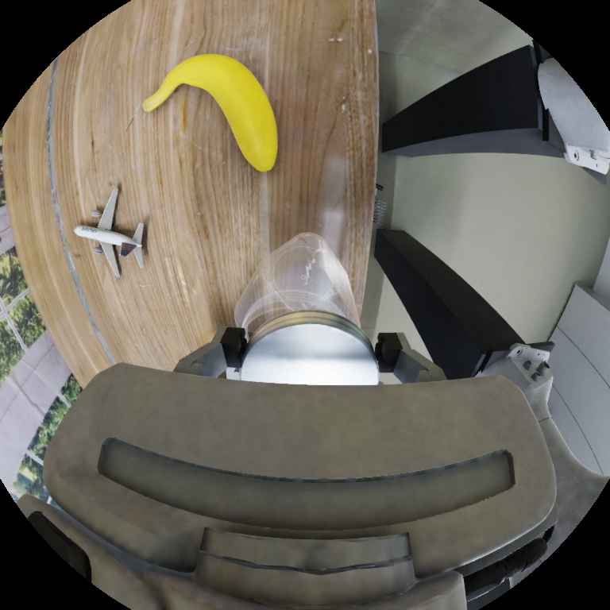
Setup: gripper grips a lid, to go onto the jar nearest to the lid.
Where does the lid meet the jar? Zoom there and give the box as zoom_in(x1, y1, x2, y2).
zoom_in(200, 190, 490, 480)
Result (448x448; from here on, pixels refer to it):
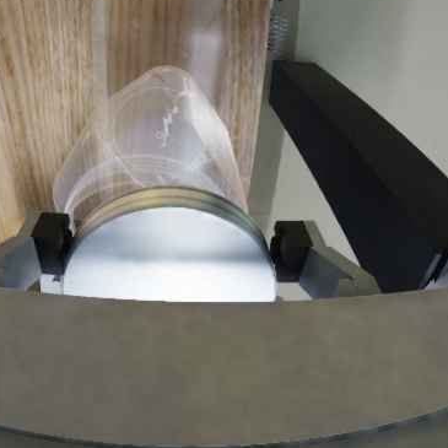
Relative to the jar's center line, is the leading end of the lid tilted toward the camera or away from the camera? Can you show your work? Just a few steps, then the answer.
If it were straight, the lid would be seen about 46° from end-on
It's seen about 37° from end-on
Its tail end leans 46 - 37 = 9° toward the camera, so its leading end points away from the camera
Answer: away
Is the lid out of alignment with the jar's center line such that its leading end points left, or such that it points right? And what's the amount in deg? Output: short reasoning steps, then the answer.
Leading end at [168, 279]
10 mm back along its center line: [168, 294]
If it were straight, that would be at [167, 297]
The difference has a component of 0.3 px right
At about 2.6 px/mm, that's 0.3 / 2.6 = 0.1 mm
Its tail end leans asin(0.1 / 10) = 1° that way, so its leading end points left
Answer: left, 1°
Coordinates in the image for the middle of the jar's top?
[144, 255]
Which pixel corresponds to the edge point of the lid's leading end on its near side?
[178, 183]
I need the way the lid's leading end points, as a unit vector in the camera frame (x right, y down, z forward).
[0.02, -0.36, 0.93]
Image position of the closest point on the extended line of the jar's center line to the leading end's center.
[141, 277]
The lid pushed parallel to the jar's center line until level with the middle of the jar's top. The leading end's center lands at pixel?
[169, 257]
